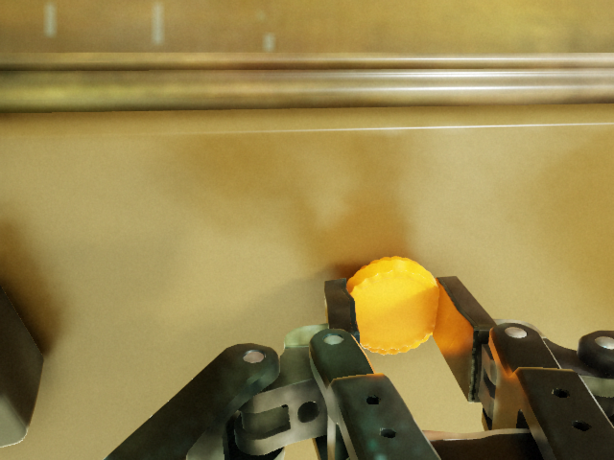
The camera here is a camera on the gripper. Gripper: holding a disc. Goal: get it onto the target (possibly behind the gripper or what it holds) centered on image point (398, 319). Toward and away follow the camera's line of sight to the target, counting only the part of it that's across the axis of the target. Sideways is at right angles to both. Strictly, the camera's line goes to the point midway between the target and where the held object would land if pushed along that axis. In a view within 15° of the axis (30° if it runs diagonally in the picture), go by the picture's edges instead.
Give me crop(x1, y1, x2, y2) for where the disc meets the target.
crop(310, 170, 520, 380)
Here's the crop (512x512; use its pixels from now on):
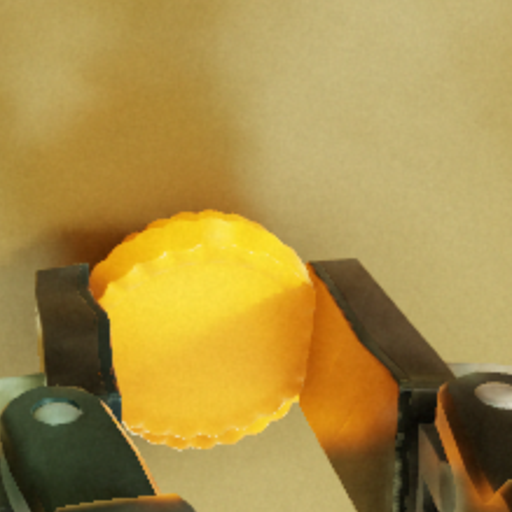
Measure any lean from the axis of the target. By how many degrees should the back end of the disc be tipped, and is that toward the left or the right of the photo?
7°, toward the right.
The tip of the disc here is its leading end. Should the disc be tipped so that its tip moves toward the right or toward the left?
Its tip should move toward the left.
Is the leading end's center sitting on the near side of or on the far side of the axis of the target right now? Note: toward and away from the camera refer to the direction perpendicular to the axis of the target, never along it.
near side
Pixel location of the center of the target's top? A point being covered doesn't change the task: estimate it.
(215, 363)
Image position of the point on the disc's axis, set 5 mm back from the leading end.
(199, 339)
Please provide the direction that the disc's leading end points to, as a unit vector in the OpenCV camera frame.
[-0.03, -0.51, 0.86]
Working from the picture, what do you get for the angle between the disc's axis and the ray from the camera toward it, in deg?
40°
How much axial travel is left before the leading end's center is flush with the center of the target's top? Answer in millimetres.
2.7 mm
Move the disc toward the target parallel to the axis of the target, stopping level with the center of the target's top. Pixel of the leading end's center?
(187, 303)
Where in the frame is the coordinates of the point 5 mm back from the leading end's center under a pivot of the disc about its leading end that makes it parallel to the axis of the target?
(204, 338)
